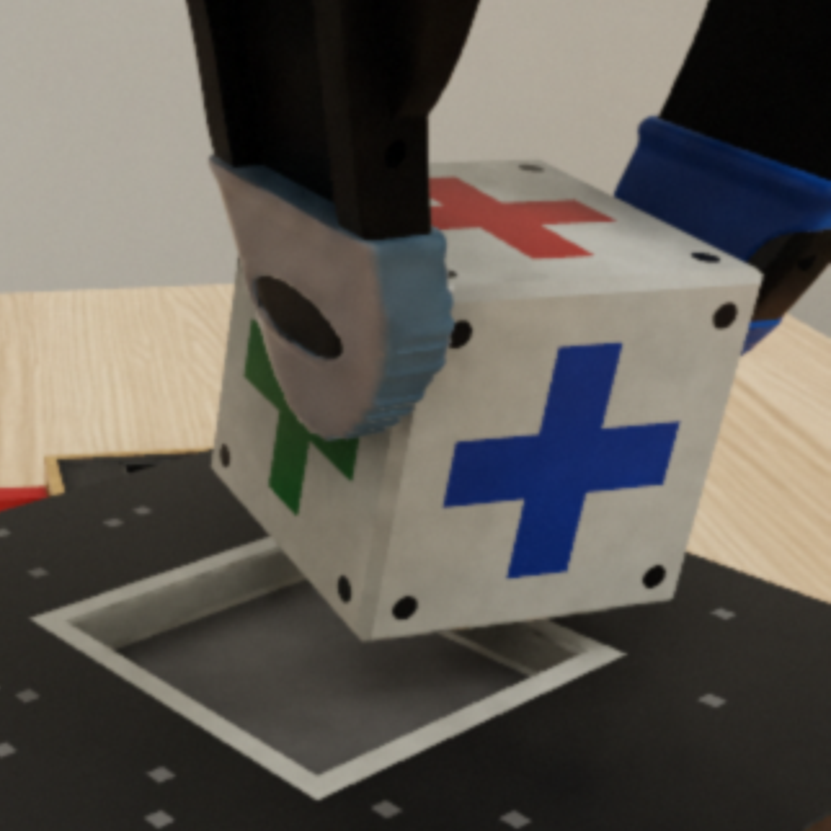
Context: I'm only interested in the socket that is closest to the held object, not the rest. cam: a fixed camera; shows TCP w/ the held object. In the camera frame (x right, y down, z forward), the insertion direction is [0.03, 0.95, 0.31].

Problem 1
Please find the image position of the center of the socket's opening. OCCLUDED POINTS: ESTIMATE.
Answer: (317, 635)
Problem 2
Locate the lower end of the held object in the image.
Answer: (427, 535)
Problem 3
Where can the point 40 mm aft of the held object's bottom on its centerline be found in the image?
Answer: (479, 272)
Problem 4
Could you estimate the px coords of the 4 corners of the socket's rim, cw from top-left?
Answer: (68, 621), (317, 534), (581, 651), (317, 773)
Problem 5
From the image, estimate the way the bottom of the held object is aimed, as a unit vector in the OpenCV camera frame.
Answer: [-0.06, 0.91, 0.42]
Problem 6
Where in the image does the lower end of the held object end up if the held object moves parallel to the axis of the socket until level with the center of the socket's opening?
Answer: (423, 608)
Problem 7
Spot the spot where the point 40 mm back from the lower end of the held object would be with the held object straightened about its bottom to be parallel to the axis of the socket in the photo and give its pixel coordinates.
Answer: (443, 262)
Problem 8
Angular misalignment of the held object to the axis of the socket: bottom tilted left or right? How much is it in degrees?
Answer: left, 6.5°
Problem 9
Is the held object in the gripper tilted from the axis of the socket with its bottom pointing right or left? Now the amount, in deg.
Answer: left, 6.5°
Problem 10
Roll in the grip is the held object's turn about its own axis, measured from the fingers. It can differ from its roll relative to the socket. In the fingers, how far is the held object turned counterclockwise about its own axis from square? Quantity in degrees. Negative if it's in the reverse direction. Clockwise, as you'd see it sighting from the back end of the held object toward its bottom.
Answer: -8.9
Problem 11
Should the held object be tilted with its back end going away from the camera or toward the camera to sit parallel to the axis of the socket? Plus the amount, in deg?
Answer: away, 5.1°
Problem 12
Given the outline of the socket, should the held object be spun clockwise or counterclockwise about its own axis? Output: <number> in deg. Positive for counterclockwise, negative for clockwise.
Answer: +17.4
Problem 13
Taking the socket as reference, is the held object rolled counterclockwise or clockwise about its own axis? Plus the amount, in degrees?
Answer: clockwise, 17.4°
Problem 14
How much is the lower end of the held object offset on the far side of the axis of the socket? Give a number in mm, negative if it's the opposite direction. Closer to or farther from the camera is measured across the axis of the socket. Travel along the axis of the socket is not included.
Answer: +11.3
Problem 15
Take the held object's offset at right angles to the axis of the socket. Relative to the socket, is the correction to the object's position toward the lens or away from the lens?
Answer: Toward the lens
